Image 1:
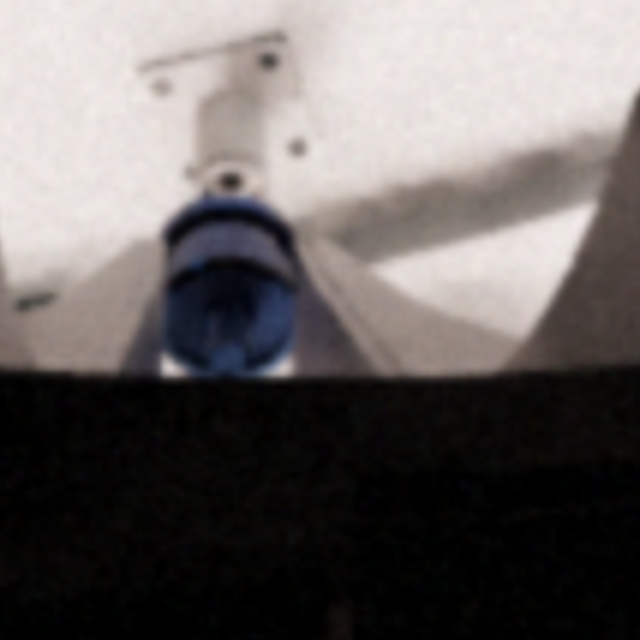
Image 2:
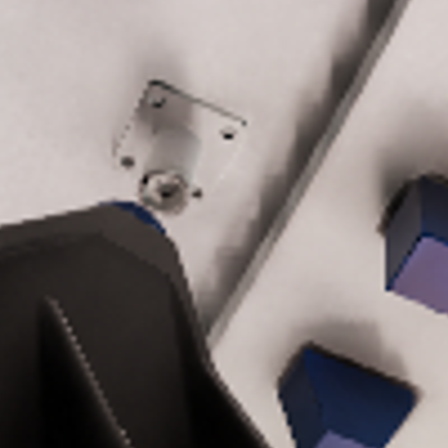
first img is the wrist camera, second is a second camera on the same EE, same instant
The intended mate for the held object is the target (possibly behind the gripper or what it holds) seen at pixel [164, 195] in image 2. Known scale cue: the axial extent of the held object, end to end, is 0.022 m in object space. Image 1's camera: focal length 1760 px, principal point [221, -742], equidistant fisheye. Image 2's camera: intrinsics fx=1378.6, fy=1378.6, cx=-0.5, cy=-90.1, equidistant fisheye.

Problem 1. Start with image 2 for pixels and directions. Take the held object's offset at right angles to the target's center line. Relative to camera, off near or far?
Near

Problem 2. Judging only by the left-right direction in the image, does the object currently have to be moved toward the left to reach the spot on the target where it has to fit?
No

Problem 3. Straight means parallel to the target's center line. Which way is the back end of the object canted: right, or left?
It's canted left.

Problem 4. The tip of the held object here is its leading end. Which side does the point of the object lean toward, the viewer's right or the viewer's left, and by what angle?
The viewer's right, 11°
